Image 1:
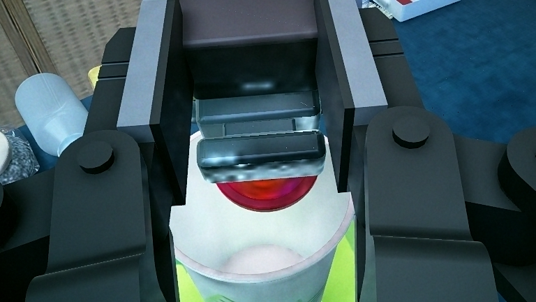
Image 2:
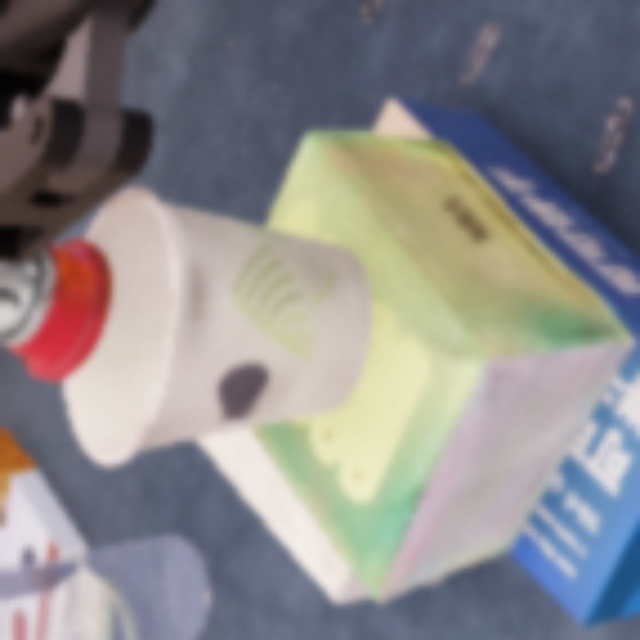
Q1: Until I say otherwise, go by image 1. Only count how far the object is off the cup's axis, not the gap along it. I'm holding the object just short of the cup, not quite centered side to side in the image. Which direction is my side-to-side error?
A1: Rightward.
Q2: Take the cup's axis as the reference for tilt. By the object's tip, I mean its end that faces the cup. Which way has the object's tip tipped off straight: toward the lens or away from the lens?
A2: Away from the lens, by 19°.
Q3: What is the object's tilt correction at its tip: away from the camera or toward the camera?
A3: The tip needs 19° toward the camera.
